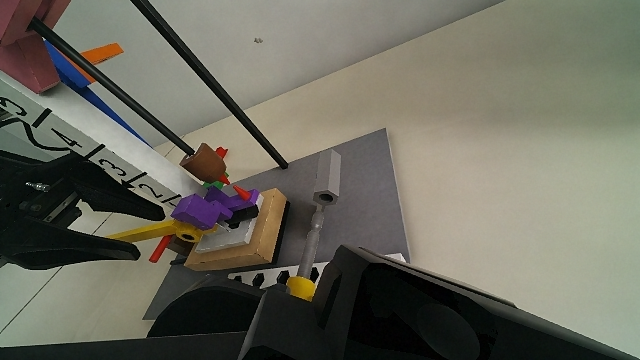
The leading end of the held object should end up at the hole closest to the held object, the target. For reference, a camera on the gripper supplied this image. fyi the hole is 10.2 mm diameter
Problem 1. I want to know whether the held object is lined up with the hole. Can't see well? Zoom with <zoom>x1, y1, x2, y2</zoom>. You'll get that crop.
<zoom>260, 170, 360, 270</zoom>
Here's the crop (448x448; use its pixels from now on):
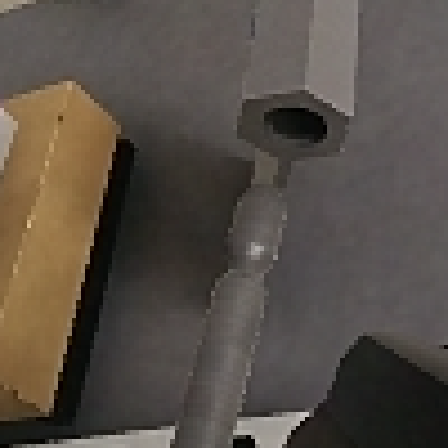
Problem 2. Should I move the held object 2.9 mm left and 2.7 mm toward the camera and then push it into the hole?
No. That move goes the wrong way. Swing the held object's back end 6° right and 4° away from the camera, pivoting on its leading end. Move the held object 2.9 mm right and 2.7 mm toward the camera. Then guide it straight in.
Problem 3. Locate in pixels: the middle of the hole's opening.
[293, 127]
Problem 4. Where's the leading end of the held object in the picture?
[266, 190]
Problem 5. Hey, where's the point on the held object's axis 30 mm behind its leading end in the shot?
[217, 381]
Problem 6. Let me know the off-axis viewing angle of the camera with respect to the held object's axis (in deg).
53°
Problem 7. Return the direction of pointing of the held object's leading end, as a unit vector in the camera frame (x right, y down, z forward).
[0.20, -0.68, 0.70]
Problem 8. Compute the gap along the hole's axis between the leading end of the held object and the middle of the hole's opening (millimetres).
9.7 mm
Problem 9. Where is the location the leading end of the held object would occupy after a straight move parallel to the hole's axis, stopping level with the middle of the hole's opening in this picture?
[272, 136]
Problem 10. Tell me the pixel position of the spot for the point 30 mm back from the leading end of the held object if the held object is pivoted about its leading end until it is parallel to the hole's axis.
[242, 392]
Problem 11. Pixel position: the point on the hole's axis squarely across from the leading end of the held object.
[287, 181]
